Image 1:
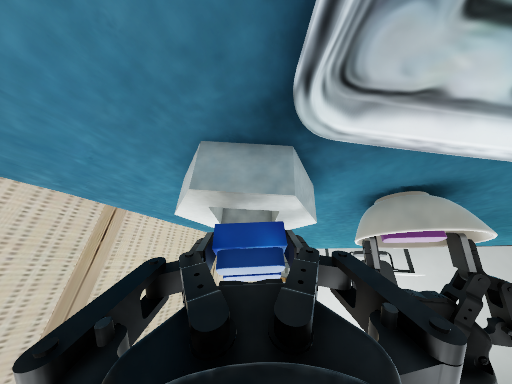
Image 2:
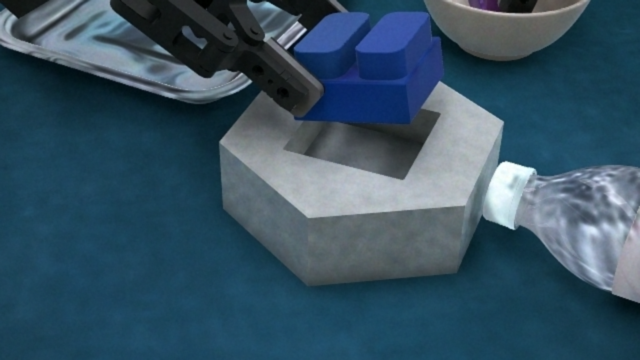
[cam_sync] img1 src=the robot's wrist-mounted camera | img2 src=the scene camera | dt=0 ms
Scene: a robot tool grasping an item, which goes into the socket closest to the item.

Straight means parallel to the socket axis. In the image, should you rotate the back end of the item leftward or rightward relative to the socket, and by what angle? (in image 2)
Rightward, 9.4°

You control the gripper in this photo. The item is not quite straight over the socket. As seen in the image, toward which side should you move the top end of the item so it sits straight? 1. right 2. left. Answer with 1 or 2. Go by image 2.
1

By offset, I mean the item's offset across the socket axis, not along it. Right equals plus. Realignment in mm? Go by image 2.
-2.8 mm

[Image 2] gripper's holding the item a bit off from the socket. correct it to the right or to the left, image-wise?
to the left

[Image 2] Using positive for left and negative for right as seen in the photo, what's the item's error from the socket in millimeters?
-2.8 mm

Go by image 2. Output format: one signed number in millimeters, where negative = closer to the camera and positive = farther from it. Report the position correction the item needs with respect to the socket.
-5.8

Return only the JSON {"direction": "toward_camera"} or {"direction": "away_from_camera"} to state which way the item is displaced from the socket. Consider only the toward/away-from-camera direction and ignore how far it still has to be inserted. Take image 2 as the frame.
{"direction": "away_from_camera"}

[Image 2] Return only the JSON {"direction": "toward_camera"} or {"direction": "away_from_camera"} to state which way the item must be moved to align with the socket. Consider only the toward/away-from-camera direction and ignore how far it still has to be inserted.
{"direction": "toward_camera"}

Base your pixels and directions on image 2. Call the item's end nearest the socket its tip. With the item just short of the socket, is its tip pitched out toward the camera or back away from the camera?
Out toward the camera
